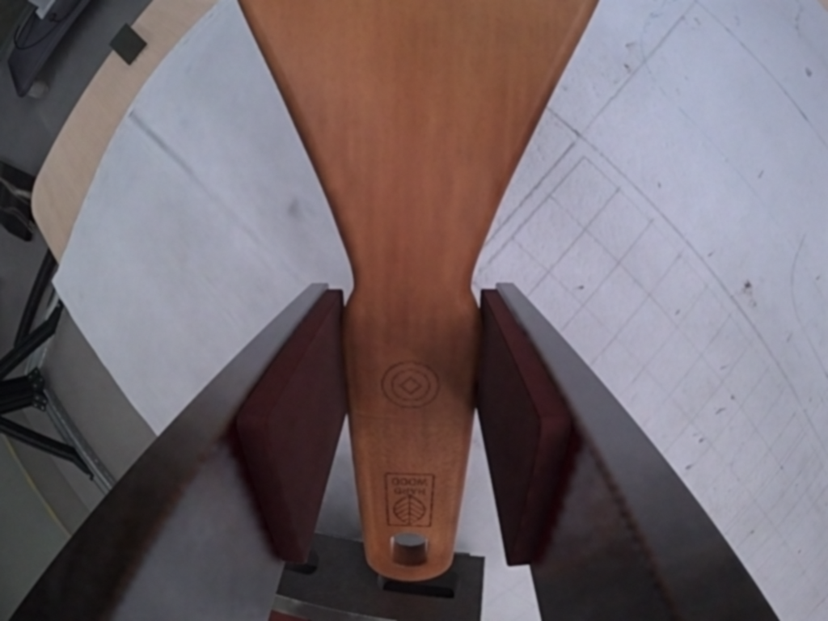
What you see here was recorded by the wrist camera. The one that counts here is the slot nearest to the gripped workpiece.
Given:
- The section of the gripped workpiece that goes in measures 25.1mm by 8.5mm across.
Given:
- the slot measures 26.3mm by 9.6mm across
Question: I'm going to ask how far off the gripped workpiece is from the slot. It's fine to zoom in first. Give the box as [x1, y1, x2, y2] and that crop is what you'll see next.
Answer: [260, 311, 570, 621]
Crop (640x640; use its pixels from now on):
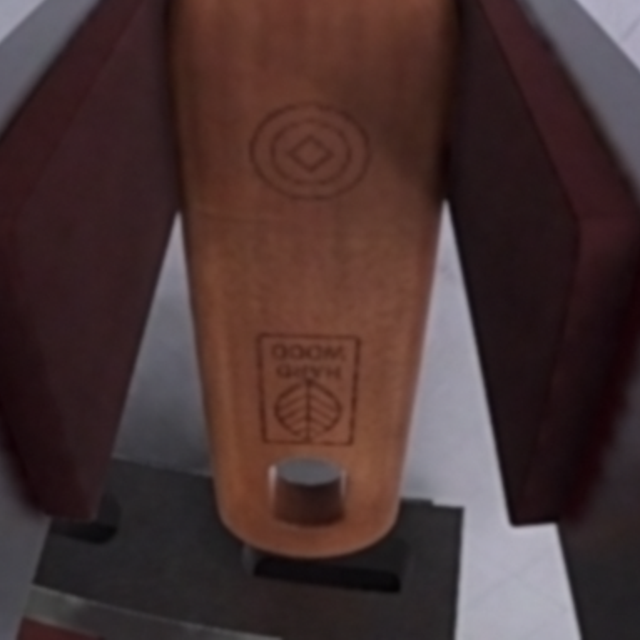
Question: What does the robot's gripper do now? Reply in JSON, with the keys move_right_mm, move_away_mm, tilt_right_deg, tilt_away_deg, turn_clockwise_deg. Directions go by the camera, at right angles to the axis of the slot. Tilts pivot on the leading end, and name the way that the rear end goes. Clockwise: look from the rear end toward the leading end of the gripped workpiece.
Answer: {"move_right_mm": 3.3, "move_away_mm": -2.2, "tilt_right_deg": 0, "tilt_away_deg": -10, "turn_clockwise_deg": 6}
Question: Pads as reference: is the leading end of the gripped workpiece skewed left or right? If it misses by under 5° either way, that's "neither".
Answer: neither
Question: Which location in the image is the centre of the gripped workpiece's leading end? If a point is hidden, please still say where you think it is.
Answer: [307, 539]
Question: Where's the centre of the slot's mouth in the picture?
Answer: [328, 558]
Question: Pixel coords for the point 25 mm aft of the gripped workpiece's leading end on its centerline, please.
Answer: [308, 455]
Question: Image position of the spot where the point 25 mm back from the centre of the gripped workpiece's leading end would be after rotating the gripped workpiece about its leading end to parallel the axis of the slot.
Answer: [307, 484]
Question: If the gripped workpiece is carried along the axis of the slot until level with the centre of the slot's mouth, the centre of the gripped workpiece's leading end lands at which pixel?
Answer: [307, 545]
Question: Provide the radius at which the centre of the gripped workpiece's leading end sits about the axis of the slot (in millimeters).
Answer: 3.9 mm
